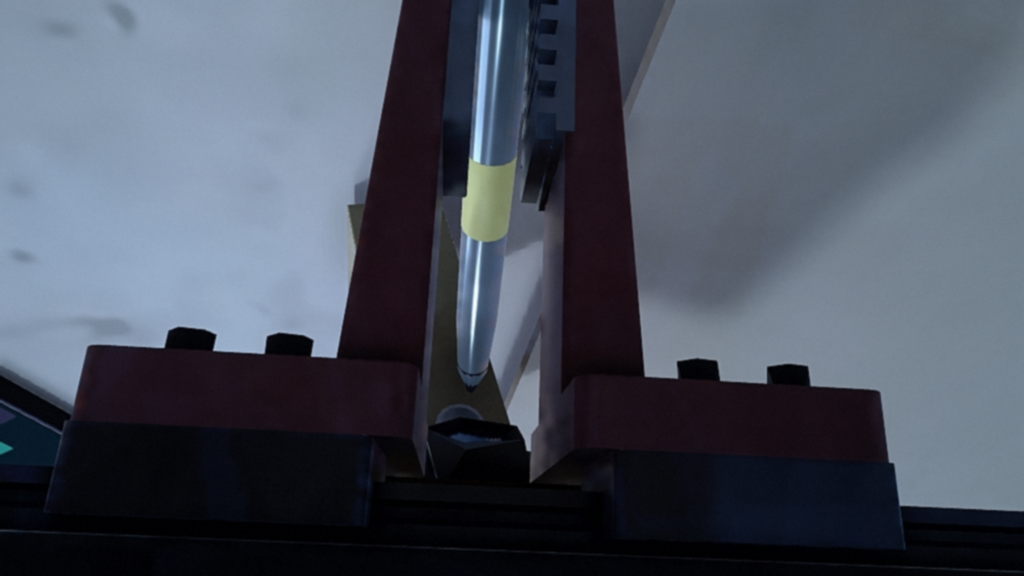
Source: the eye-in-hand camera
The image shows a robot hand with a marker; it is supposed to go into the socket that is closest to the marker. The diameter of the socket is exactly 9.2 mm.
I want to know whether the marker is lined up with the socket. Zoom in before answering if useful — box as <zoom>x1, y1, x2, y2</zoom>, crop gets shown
<zoom>360, 330, 560, 530</zoom>
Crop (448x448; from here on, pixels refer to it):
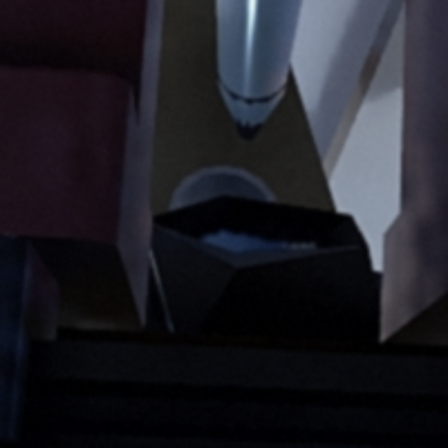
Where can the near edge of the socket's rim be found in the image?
(217, 250)
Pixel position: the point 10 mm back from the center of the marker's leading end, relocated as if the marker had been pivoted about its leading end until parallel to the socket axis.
(258, 72)
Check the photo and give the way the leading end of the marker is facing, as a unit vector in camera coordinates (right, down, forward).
[-0.09, 0.68, 0.72]
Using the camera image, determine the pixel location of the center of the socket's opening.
(224, 211)
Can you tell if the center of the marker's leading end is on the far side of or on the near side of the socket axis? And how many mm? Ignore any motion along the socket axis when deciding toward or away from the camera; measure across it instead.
8 mm to the far side
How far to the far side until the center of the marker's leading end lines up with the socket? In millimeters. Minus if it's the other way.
-8
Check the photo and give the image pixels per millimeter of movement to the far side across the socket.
8.3
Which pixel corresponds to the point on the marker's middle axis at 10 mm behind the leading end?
(253, 73)
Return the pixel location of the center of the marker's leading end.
(248, 131)
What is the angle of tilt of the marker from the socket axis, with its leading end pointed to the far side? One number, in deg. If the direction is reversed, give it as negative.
1
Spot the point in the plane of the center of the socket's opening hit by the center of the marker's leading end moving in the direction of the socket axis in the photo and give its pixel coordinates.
(245, 148)
